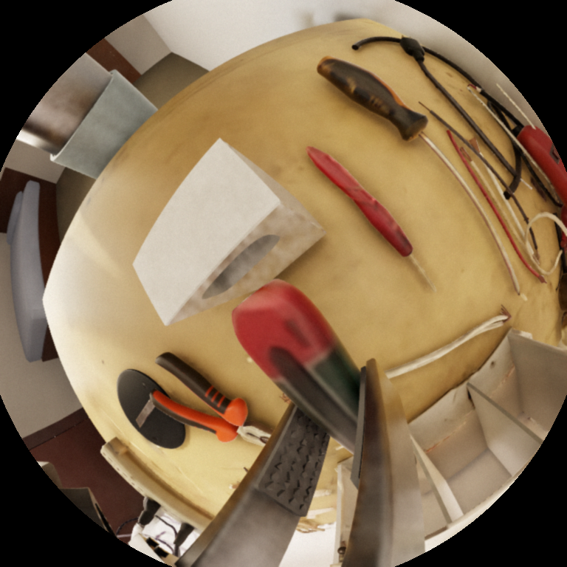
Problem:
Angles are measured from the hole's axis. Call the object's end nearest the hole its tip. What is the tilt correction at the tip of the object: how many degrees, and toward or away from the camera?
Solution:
4.8° away from the camera
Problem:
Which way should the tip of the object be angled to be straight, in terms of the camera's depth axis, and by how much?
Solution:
Away from the camera, 4.8°
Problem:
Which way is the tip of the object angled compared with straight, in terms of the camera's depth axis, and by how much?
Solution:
Toward the camera, 4.8°
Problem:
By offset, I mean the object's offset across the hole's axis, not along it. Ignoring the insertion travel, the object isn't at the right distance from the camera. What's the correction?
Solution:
Bring it closer to the camera.
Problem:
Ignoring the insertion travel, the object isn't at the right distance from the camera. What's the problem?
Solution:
It's too far from the camera.
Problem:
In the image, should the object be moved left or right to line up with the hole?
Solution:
Right
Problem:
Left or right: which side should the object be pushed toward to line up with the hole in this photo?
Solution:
right
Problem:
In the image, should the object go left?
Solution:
No
